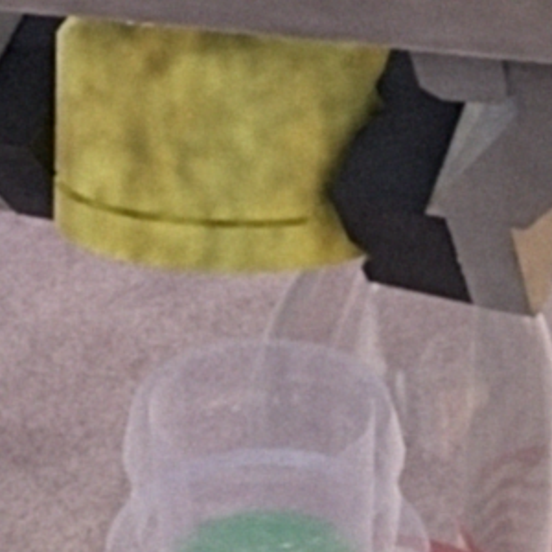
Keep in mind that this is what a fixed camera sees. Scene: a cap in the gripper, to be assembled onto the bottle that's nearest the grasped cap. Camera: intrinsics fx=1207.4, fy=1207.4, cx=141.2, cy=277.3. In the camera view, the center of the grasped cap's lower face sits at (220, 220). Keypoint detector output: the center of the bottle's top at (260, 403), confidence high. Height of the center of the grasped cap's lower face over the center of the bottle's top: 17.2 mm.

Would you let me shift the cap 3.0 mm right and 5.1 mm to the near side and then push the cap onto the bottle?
Not yet. Swing the cap's top 5° left and 9° to the near side, pivoting on its bottom. Then make that move, and guide it straight on.
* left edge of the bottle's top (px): (127, 407)
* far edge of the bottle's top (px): (255, 336)
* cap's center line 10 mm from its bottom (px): (224, 114)
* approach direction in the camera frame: [0.07, 0.89, 0.46]
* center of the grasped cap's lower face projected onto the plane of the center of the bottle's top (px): (228, 376)
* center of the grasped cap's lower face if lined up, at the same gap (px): (254, 242)
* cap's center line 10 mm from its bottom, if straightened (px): (215, 119)
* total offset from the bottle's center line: 5.9 mm
